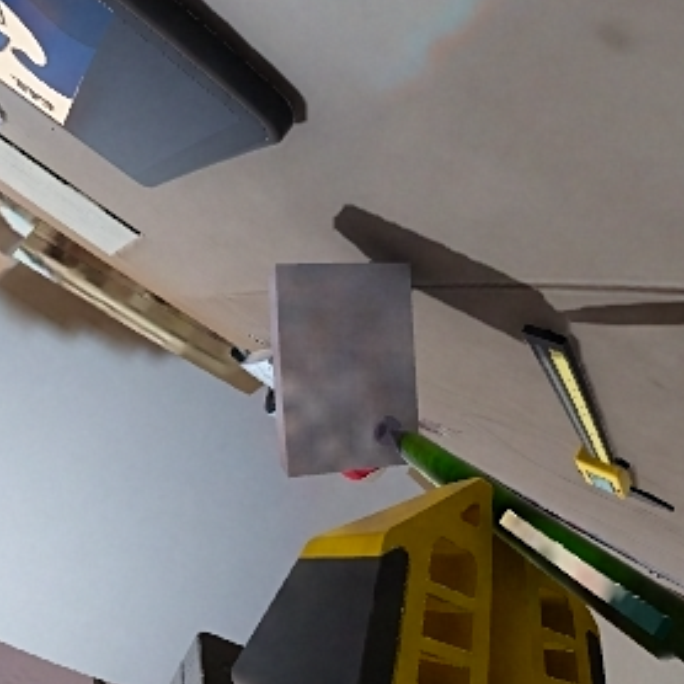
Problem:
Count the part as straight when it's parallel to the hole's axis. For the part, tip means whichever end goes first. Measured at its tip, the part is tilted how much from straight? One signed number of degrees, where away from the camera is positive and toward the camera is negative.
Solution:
-3°
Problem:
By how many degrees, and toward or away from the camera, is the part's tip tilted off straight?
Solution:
3 degrees, toward the camera.
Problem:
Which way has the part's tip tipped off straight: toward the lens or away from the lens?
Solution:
Toward the lens, by 3°.
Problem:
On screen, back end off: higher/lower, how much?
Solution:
Lower, 7°
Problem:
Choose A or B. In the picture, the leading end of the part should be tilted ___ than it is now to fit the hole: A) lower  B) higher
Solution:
A
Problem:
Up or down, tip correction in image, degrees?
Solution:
Down 7°
